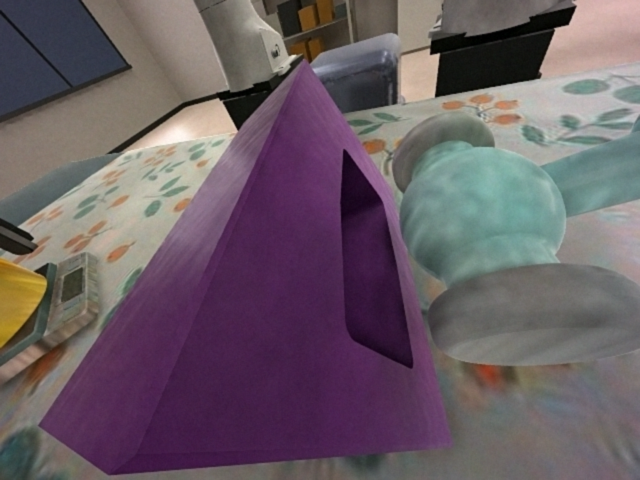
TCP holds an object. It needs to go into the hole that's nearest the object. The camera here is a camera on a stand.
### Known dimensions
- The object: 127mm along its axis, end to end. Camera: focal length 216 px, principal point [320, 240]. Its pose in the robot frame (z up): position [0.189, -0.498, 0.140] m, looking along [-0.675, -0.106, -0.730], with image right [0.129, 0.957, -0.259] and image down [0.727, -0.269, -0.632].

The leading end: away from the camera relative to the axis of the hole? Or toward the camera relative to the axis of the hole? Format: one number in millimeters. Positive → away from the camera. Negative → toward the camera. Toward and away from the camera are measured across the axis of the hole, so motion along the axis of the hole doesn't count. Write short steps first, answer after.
Leading end at [403, 238], hole at [372, 238]
Gap along the axis ≈ 8.2 mm
Pushed straight in, it lands at [380, 246]
Its miss has a component of 3.9 px away from the camera
Scale that way ≈ 0.9 px/mm
Offset = 3.9 / 0.9 = 4.3 mm
So: +4.3

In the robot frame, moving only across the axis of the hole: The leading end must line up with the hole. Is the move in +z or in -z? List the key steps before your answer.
Move down in the image ≈ -3.7 mm, along [0.79, 0.11, -0.60]
Move away from the camera ≈ -4.4 mm, along [-0.58, 0.43, -0.69]
z: -3.7 × -0.6 + -4.4 × -0.69 = 5.3 mm
So: +z

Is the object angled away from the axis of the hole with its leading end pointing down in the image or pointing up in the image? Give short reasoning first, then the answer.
Leading end at [403, 238]
30 mm back along its center line: [514, 204]
If it were straight, that would be at [513, 196]
The difference has a component of 7.6 px down in the image
At about 3.8 px/mm, that's 7.6 / 3.8 = 2.0 mm
Its tail end leans asin(2.0 / 30) = 4° that way, so its leading end points up in the image
So: up

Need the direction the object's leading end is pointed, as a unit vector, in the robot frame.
[-0.20, -0.93, -0.32]

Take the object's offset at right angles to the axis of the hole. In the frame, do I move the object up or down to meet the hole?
up

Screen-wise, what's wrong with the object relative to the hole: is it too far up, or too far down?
It's too far down on the screen.

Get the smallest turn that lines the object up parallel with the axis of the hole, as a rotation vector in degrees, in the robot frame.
[5, -1, 0]

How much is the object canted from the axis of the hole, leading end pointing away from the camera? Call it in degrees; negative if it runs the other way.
-4

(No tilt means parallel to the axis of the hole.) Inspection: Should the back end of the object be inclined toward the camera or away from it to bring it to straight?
The back end should be inclined 4° toward the camera.
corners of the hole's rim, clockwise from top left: [340, 142], [384, 203], [417, 372], [340, 334]
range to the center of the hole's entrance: 7.6 cm
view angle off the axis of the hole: 72°
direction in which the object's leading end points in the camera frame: [-0.83, 0.31, 0.46]
